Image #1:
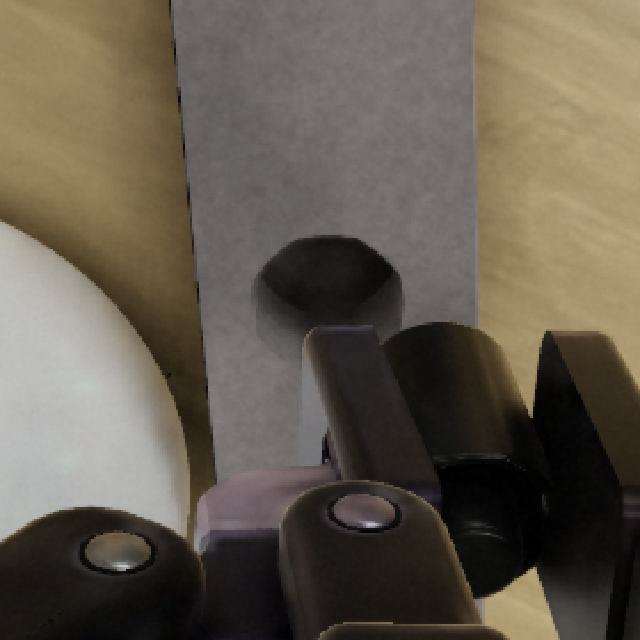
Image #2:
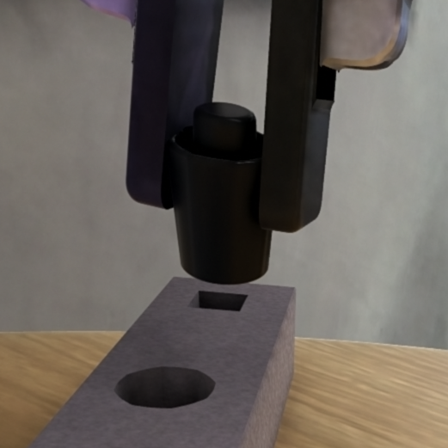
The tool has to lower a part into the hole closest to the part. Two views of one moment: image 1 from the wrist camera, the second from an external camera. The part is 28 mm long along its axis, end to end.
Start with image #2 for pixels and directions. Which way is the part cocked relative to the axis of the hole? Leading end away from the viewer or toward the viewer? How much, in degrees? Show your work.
If it were straight, the part would be seen about 73° from end-on
It's seen about 62° from end-on
Its back end leans 73 - 62 = 11° toward the viewer, so its leading end points away from the viewer
Answer: 11 deg away
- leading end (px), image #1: [435, 379]
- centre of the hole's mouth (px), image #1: [327, 305]
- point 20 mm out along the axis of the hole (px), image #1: [329, 384]
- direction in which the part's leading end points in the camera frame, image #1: [0.03, -0.60, 0.80]
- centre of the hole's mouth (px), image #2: [166, 386]
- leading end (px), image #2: [225, 265]
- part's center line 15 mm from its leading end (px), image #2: [225, 186]
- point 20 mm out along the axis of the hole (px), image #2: [160, 288]
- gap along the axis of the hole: 24.7 mm
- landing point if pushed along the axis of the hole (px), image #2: [227, 385]
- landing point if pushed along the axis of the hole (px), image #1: [421, 281]
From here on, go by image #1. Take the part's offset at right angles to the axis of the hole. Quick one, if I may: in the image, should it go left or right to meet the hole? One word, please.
left
